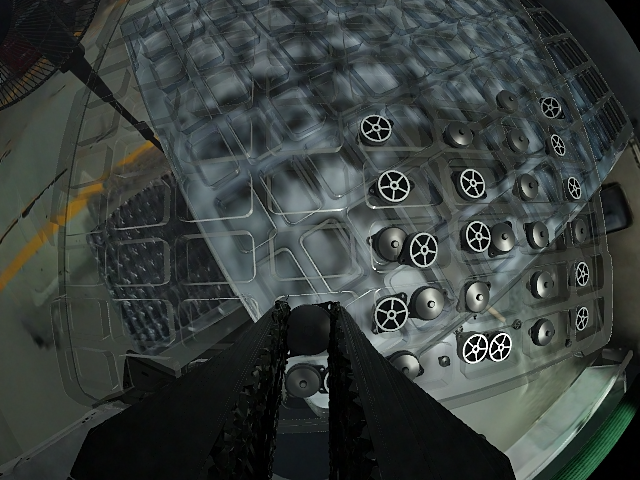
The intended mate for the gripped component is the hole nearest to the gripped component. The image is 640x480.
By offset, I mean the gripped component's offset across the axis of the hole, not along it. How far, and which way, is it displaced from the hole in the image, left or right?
4 mm left
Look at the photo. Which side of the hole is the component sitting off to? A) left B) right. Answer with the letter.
A
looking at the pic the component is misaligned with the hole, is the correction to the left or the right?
to the right
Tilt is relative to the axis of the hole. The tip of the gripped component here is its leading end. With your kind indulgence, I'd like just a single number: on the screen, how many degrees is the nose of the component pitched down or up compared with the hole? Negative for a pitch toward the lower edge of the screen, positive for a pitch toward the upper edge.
-8°
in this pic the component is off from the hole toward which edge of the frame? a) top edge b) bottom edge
a
